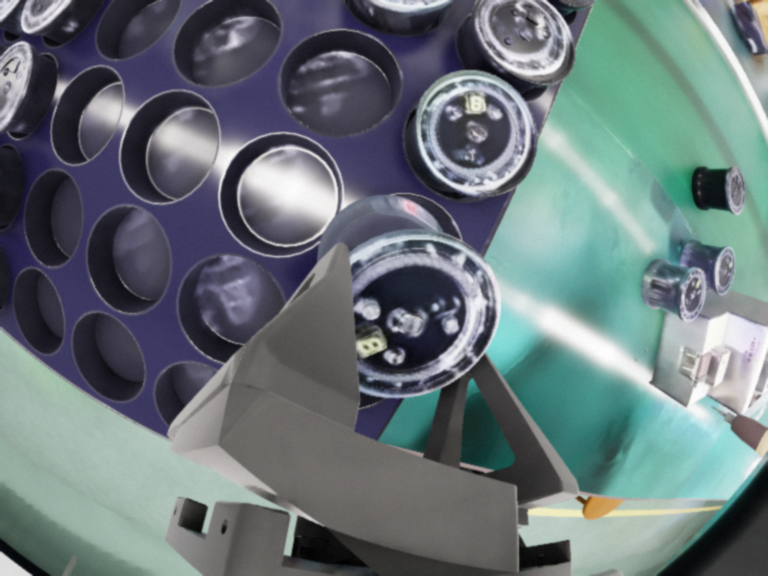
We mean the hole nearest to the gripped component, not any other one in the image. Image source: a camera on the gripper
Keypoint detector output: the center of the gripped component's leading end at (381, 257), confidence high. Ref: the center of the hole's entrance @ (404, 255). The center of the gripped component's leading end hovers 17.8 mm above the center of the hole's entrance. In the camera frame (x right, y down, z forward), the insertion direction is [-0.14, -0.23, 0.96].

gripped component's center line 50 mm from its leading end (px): (400, 299)
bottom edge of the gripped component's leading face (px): (380, 312)
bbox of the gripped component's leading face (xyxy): [318, 194, 442, 312]
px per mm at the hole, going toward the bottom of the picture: 1.6
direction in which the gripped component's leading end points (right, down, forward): [-0.16, -0.44, 0.89]
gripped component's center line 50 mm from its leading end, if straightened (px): (398, 275)
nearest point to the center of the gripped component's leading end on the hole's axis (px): (411, 259)
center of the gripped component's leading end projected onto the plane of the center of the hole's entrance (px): (378, 253)

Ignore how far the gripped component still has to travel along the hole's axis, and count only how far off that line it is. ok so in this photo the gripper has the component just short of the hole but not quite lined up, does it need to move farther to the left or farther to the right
farther to the right

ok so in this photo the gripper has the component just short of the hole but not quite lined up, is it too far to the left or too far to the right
too far to the left

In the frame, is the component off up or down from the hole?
up

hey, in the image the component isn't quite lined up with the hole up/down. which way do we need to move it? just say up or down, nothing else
down

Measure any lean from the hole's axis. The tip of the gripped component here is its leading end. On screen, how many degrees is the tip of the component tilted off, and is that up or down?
12.3°, up

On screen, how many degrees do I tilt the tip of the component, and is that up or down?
12.3°, down

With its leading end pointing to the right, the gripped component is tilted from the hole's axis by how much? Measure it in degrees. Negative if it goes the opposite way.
-1.4

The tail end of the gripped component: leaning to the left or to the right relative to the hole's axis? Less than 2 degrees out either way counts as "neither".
neither
